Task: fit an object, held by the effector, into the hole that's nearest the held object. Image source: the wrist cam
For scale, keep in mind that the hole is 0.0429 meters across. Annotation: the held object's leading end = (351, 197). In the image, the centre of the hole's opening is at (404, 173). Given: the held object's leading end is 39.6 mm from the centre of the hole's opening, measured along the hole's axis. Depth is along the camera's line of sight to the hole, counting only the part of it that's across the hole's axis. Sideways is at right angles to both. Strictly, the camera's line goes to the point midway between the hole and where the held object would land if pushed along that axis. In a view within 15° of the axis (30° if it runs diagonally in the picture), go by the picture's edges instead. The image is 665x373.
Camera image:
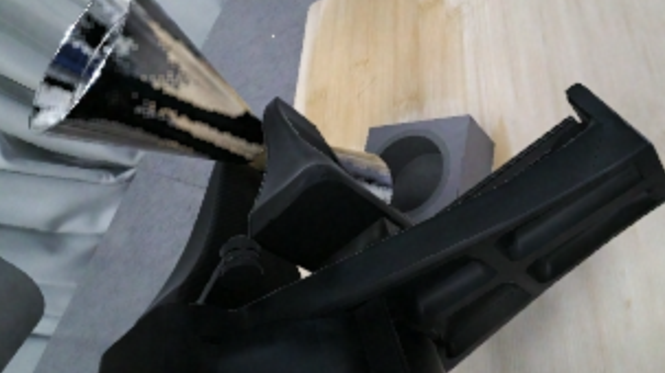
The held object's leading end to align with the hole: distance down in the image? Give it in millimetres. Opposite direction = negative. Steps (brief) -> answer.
Leading end at (351, 197), hole at (404, 173)
Gap along the axis ≈ 39.6 mm
Pushed straight in, it lands at (399, 226)
Its miss has a component of 47.1 px down in the image
Scale that way ≈ 2.02 px/mm
Offset = 47.1 / 2.02 = 23.3 mm
Final answer: -23.3

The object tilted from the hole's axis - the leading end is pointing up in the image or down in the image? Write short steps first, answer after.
Leading end at (351, 197)
50 mm back along its center line: (263, 150)
If it were straight, that would be at (265, 146)
The difference has a component of 4.3 px down in the image
At about 2.88 px/mm, that's 4.3 / 2.88 = 1.5 mm
Its rear end leans asin(1.5 / 50) = 2° that way, so its leading end points up in the image
Final answer: Up

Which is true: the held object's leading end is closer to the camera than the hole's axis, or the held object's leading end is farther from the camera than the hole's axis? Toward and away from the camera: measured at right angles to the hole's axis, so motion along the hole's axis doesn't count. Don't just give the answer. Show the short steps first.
Leading end at (351, 197), hole at (404, 173)
Gap along the axis ≈ 39.6 mm
Pushed straight in, it lands at (399, 226)
Its miss has a component of 26.1 px closer to the camera
Scale that way ≈ 1.61 px/mm
Offset = 26.1 / 1.61 = 16.2 mm
Final answer: Closer
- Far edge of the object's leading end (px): (324, 177)
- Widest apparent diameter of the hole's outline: 84 px
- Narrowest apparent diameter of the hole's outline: 65 px
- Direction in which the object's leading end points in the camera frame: [0.61, 0.39, 0.69]
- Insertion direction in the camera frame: [0.60, 0.42, 0.68]
